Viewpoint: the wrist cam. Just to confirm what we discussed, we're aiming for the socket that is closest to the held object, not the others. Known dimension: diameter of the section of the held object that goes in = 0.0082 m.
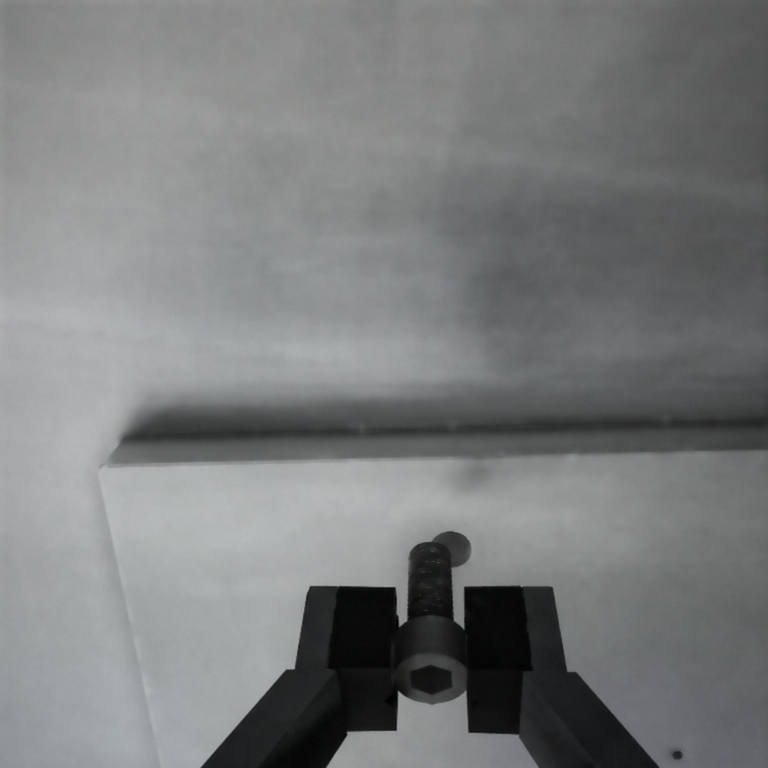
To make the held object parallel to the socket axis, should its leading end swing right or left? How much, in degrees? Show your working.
Leading end at [429, 555]
20 mm back along its center line: [430, 638]
If it were straight, that would be at [429, 623]
The difference has a component of 1.4 px right
At about 5.87 px/mm, that's 1.4 / 5.87 = 0.2 mm
Its back end leans asin(0.2 / 20) = 1° that way, so its leading end points left
Answer: 1° right

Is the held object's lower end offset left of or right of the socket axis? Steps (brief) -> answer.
Leading end at [429, 555], socket at [450, 549]
Gap along the axis ≈ 15.5 mm
Pushed straight in, it lands at [429, 513]
Its miss has a component of 20.3 px left
Scale that way ≈ 4.67 px/mm
Offset = 20.3 / 4.67 = 4.3 mm
Answer: Left

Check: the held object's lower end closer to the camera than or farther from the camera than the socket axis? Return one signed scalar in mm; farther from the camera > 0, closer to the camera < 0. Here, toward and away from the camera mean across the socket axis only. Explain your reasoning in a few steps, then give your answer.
Leading end at [429, 555], socket at [450, 549]
Gap along the axis ≈ 15.5 mm
Pushed straight in, it lands at [429, 513]
Its miss has a component of 36.2 px closer to the camera
Scale that way ≈ 4.01 px/mm
Offset = 36.2 / 4.01 = 9.0 mm
Answer: -9.0

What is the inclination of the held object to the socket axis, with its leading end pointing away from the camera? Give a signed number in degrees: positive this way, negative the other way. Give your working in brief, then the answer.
If it were straight, the held object would be seen about 34° from end-on
It's seen about 44° from end-on
Its back end leans 44 - 34 = 10° farther from the camera, so its leading end points closer to the camera
Answer: -10
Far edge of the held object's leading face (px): [429, 570]
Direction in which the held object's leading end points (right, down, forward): [0.04, -0.52, 0.85]
